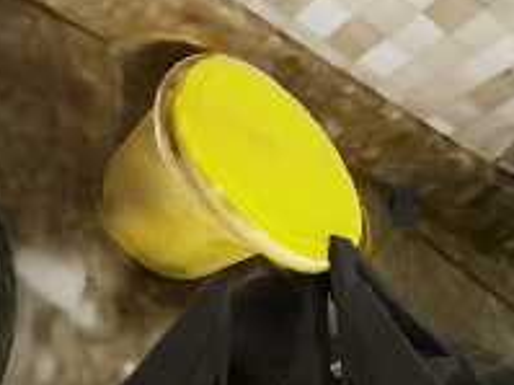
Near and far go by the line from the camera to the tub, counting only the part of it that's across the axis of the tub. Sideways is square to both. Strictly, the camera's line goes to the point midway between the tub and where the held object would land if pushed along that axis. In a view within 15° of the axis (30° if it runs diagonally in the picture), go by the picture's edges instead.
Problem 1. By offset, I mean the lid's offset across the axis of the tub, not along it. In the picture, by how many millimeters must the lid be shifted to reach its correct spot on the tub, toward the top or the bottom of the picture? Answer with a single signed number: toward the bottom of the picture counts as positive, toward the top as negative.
-11 mm
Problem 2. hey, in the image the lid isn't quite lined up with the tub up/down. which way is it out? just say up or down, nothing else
down
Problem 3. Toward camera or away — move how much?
15 mm away from the camera.
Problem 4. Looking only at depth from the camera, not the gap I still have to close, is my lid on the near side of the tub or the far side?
It's on the near side.
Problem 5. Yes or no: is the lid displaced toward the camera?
Yes
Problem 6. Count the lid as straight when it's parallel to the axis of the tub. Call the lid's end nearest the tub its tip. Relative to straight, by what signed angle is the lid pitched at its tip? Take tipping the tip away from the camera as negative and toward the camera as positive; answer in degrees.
+10°
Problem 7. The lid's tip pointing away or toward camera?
toward
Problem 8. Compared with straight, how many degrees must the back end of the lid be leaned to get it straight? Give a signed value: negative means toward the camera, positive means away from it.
-10°
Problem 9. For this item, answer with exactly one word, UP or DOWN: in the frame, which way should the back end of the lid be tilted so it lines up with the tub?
DOWN
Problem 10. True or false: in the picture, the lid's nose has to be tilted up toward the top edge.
True
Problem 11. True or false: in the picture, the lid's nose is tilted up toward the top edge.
False
